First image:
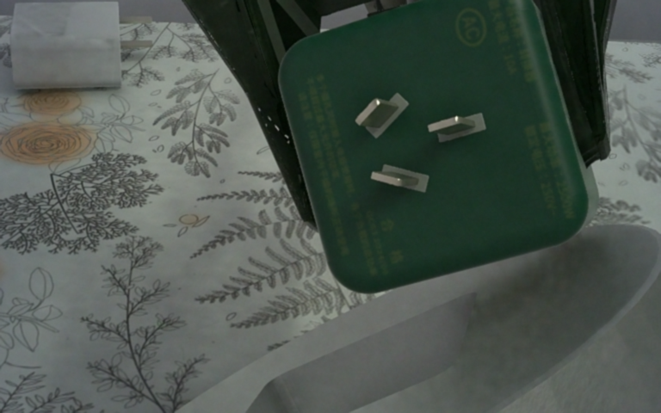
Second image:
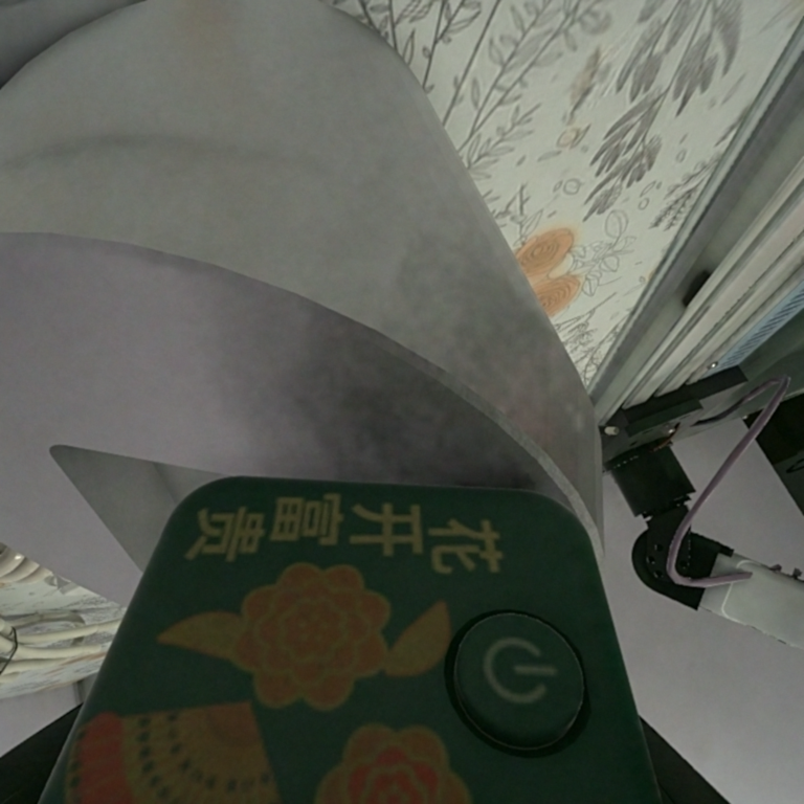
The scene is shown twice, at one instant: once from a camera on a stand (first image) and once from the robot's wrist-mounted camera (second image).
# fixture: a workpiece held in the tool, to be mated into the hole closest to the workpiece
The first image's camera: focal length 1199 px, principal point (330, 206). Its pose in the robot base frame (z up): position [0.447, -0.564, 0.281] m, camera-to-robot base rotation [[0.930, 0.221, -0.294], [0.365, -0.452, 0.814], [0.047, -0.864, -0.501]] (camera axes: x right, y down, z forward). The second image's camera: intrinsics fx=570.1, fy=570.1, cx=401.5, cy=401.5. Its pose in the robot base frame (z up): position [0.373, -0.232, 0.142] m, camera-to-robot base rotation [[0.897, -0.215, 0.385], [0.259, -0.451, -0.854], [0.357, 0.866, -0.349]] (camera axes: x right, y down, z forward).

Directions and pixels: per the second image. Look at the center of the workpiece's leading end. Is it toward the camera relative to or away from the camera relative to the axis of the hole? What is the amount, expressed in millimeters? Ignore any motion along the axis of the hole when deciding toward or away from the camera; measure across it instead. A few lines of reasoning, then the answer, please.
The second image: leading end at (381, 584), hole at (229, 547)
The first image: leading end at (480, 261), hole at (349, 374)
Let g be the gap along the axis, d the offset away from the second image's camera, and s the offset to the right in the second image
s ≈ 29.6 mm
In the second image it looks -2.9 mm out along the axis: 0.93 g + 0.36 d - 0.04 s = -2.9
In the first image it looks 9.1 mm out along the axis: 0.98 g - 0.18 d - 0.12 s = 9.1
Solving: g = 8.2 mm, d = -25.9 mm
So: 25.9 mm toward
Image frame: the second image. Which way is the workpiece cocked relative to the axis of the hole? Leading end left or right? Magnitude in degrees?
6 deg left
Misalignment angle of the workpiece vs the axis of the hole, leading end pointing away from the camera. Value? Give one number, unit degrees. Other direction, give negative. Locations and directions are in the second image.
12
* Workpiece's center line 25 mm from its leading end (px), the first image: (451, 157)
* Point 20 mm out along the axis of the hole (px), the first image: (309, 296)
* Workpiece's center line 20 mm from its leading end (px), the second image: (372, 703)
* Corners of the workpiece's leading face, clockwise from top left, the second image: (213, 466), (554, 483), (501, 667), (260, 654)
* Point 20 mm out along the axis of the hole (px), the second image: (188, 642)
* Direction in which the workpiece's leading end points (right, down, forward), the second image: [0.04, -0.63, 0.78]
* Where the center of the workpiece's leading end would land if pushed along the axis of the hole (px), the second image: (391, 541)
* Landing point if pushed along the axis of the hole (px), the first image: (496, 293)
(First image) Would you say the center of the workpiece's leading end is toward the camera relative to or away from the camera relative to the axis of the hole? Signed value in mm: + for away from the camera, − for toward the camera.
7.6
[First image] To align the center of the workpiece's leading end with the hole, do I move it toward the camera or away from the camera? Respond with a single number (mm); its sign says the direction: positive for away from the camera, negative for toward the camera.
-7.6
